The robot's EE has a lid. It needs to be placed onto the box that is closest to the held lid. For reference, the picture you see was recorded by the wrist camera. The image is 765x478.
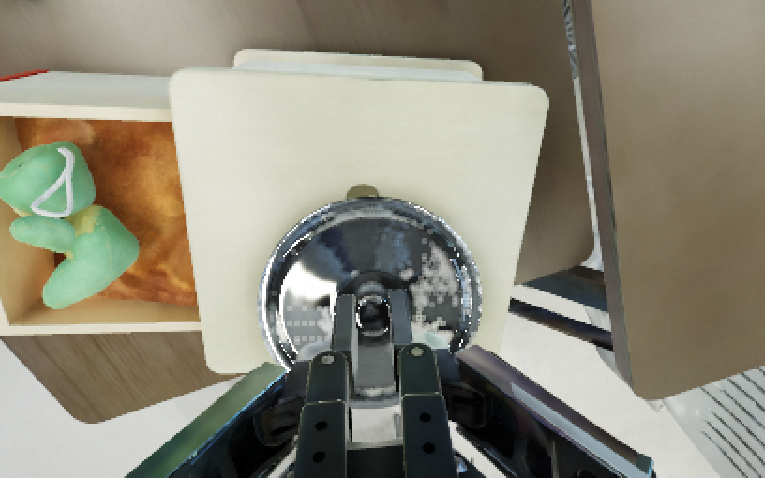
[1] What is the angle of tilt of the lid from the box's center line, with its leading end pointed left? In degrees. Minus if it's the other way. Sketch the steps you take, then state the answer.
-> Leading end at [372, 305]
10 mm back along its center line: [373, 314]
If it were straight, that would be at [373, 319]
The difference has a component of 0.2 px left
At about 2.36 px/mm, that's 0.2 / 2.36 = 0.1 mm
Its tail end leans asin(0.1 / 10) = 1° that way, so its leading end points right
Final answer: -1
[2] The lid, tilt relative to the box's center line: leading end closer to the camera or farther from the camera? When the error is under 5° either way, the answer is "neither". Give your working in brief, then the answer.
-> Leading end at [372, 305]
10 mm back along its center line: [373, 314]
If it were straight, that would be at [373, 319]
The difference has a component of 4.6 px closer to the camera
At about 1.91 px/mm, that's 4.6 / 1.91 = 2.4 mm
Its tail end leans asin(2.4 / 10) = 14° that way, so its leading end points farther from the camera
Final answer: farther
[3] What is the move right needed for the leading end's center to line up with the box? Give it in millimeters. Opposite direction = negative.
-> -1.3
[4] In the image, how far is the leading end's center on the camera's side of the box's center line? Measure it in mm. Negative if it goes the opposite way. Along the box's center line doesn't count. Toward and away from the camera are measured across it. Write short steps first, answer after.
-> Leading end at [372, 305], box at [363, 245]
Gap along the axis ≈ 14.5 mm
Pushed straight on, it lands at [370, 286]
Its miss has a component of 41.3 px farther from the camera
Scale that way ≈ 1.84 px/mm
Offset = 41.3 / 1.84 = 22.4 mm
Final answer: -22.4
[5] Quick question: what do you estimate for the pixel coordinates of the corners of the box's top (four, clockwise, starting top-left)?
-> [162, 67], [554, 86], [498, 365], [206, 376]
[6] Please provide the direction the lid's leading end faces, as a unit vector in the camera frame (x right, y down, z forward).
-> [-0.09, -0.17, 0.98]
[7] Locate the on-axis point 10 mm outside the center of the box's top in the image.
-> [364, 257]
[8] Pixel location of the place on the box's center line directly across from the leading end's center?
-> [365, 262]
